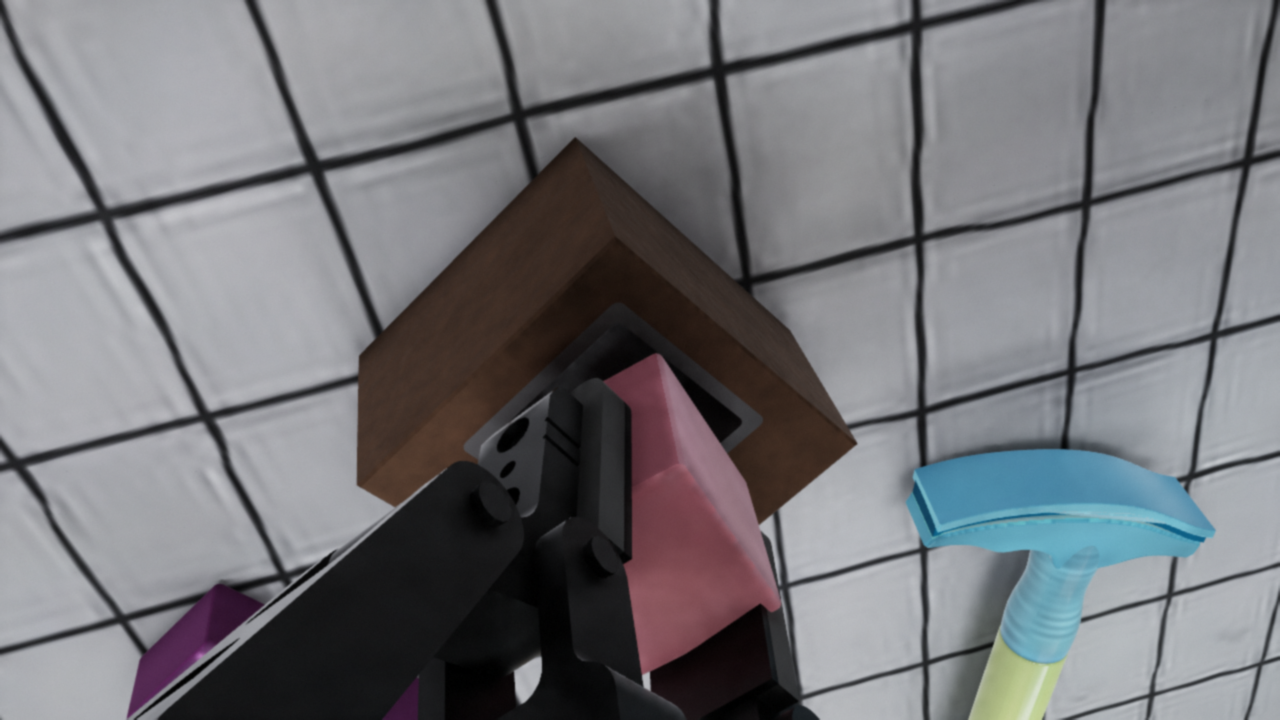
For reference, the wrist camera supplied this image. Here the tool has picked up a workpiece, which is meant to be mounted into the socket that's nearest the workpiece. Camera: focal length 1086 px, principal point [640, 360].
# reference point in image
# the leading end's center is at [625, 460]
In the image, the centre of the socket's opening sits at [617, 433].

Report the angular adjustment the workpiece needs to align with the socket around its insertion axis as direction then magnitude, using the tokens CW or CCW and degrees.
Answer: CCW 14
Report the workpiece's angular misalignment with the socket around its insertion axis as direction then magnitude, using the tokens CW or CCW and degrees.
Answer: CW 14
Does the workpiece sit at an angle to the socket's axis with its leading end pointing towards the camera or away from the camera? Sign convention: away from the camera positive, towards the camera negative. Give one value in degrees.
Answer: 6
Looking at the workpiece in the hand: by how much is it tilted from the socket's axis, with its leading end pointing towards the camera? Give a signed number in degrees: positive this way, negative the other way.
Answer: -6
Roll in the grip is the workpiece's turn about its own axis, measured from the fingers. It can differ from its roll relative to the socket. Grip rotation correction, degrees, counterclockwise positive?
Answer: +10°
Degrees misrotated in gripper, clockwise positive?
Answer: +10°
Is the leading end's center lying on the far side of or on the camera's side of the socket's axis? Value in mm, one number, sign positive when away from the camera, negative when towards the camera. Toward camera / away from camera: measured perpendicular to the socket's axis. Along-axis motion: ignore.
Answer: 2.3
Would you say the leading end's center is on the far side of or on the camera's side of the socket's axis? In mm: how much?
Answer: far side, 2.3 mm
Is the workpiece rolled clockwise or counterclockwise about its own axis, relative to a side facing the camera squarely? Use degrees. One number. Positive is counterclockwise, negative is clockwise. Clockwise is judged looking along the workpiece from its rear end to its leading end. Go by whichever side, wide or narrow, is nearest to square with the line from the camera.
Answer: 24
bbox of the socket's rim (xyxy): [483, 320, 744, 532]
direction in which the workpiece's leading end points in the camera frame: [-0.09, -0.49, 0.87]
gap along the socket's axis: 5.0 mm
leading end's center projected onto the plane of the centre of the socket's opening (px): [620, 443]
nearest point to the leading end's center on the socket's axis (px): [622, 451]
